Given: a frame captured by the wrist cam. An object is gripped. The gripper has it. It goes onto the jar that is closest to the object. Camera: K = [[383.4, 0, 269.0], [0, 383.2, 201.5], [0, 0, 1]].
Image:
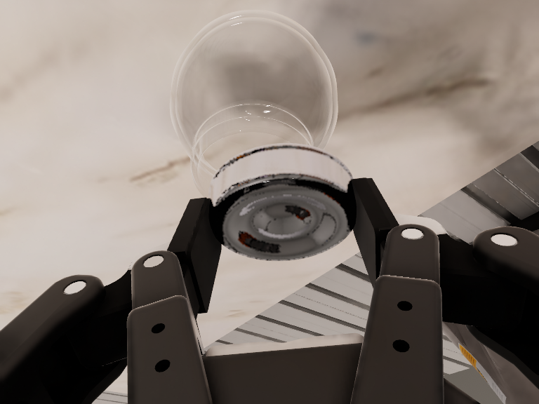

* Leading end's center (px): (281, 194)
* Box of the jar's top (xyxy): [192, 129, 314, 215]
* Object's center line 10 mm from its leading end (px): (282, 216)
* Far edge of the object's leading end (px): (280, 233)
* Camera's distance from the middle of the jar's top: 14.8 cm
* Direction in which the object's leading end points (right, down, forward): [-0.04, -0.79, 0.61]
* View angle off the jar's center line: 45°
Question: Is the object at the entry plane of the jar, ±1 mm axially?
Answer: No
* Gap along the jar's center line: 0.010 m
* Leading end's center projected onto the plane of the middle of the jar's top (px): (280, 175)
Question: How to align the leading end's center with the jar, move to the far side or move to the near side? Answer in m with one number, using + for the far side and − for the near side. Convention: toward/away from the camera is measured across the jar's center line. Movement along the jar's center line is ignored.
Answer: 0.001
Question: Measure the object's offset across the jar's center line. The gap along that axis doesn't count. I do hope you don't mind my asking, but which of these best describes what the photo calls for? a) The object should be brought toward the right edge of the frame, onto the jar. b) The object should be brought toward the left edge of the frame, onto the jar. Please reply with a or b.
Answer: b
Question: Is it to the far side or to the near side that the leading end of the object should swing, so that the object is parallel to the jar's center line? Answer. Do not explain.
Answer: Far side
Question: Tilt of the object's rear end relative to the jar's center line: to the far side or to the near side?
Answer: Far side
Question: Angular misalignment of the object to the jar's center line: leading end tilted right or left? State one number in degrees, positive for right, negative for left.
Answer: -1
